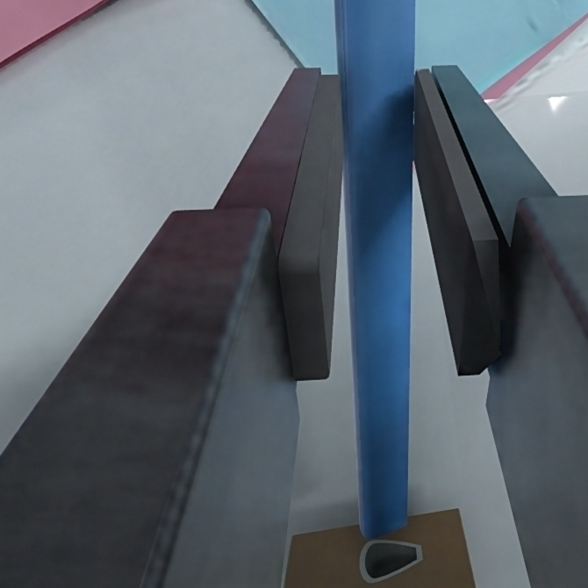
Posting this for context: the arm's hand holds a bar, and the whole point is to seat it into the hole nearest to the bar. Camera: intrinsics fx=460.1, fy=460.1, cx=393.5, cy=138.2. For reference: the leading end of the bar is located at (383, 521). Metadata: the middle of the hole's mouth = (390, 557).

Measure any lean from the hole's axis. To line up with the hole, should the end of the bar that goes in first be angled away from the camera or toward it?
toward

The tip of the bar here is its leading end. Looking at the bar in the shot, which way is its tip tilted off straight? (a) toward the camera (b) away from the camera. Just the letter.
b

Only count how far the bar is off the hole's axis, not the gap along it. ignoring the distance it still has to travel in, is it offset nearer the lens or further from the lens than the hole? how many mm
nearer the lens, 4.4 mm

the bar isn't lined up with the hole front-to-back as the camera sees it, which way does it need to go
back, away from the camera
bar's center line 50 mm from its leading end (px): (381, 391)
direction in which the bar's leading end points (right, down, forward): [0.00, 0.93, 0.38]
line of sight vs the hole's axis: 39 deg
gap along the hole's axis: 17.5 mm
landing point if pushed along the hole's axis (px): (390, 574)
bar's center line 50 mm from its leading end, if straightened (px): (359, 357)
